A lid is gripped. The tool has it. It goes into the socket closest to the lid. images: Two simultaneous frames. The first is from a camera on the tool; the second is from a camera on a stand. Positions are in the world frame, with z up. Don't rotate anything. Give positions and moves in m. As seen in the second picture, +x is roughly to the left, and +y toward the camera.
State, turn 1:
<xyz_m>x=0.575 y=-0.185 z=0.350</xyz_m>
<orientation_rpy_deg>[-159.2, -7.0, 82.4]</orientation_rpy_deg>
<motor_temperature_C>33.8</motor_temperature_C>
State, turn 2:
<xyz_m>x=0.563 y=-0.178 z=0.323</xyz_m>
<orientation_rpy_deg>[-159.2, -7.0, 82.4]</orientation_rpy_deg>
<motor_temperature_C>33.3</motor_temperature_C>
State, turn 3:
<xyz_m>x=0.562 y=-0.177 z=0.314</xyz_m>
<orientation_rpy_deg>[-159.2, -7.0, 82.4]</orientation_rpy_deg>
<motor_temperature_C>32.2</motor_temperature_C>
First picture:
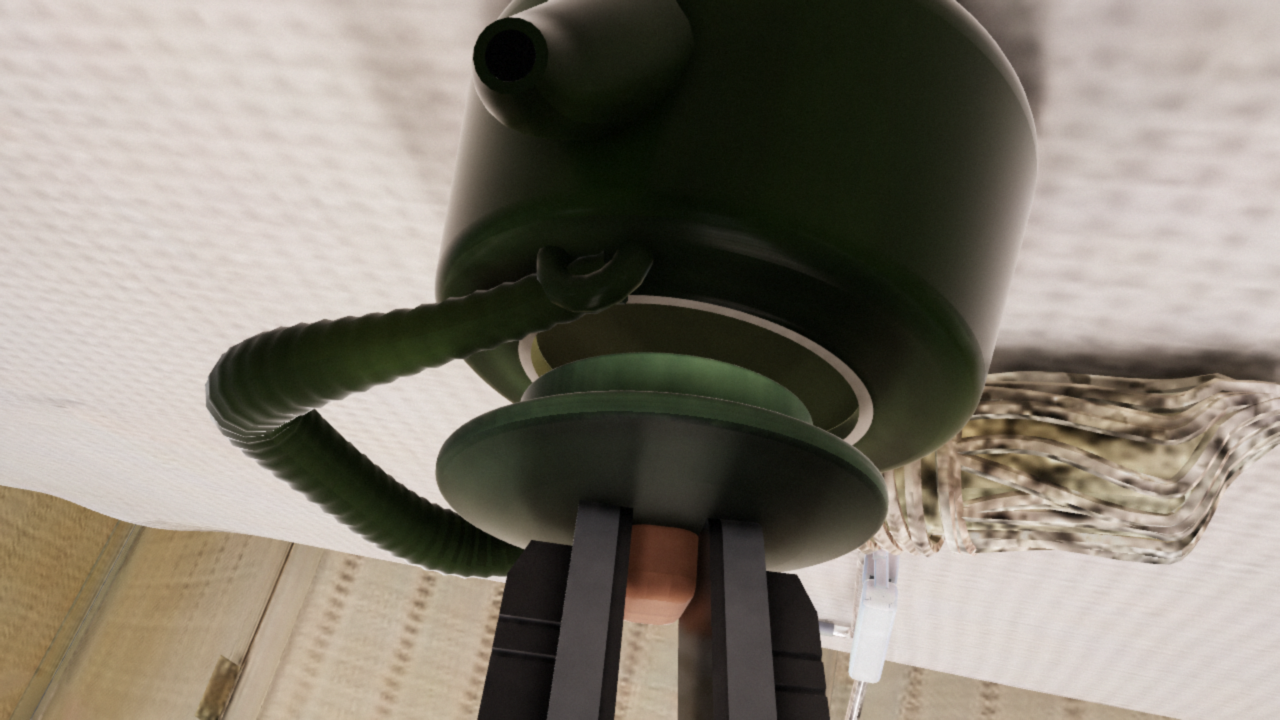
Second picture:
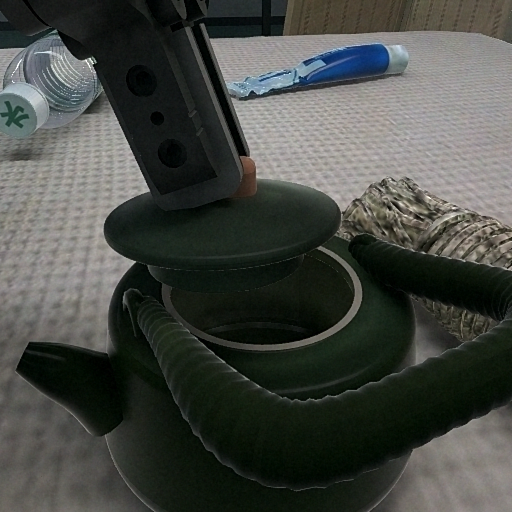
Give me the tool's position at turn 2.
x=0.563 y=-0.178 z=0.323
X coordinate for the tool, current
0.562 m
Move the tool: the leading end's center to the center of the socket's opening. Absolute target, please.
x=0.552 y=-0.179 z=0.304
